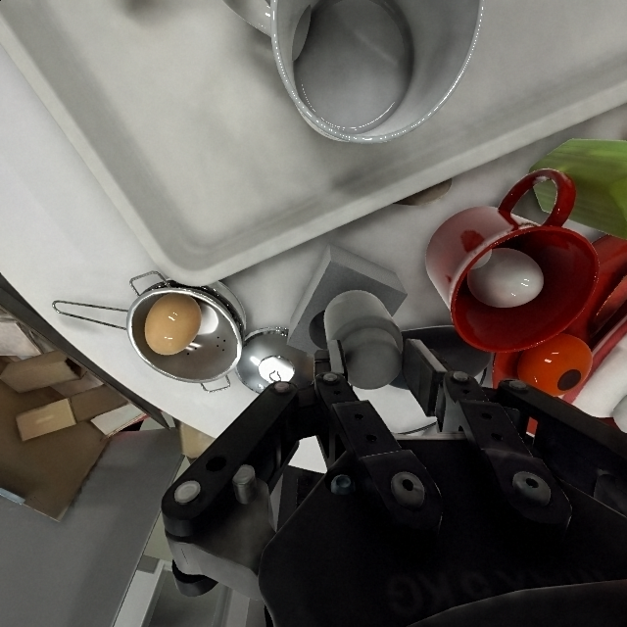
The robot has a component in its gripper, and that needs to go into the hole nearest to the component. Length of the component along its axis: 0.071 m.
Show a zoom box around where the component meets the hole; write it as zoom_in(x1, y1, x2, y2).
zoom_in(190, 190, 450, 450)
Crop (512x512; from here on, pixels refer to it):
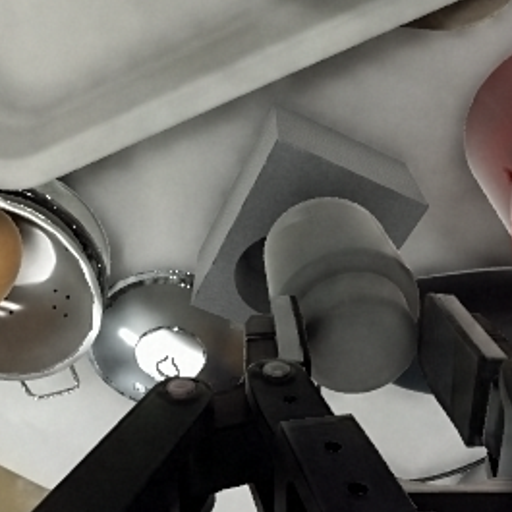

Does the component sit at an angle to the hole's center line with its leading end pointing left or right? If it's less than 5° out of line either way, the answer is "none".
none

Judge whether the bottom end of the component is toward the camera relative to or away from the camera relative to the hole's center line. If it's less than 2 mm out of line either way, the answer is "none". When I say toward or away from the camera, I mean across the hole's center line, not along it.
Toward

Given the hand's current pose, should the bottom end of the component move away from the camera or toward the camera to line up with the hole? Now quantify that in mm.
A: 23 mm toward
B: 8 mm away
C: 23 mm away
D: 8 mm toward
C

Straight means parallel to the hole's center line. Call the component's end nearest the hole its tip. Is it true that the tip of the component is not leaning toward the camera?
Yes

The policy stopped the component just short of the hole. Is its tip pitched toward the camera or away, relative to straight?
Its tip is pitched away from the camera.

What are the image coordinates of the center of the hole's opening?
(288, 276)

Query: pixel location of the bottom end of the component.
(323, 250)

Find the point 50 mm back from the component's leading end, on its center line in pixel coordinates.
(347, 308)

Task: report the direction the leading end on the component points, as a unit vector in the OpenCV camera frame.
[-0.01, -0.33, 0.94]

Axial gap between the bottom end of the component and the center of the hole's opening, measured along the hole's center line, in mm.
21 mm

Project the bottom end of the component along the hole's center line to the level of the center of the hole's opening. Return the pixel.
(318, 223)

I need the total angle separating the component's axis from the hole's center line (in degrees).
10.7°

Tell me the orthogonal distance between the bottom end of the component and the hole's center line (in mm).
27 mm
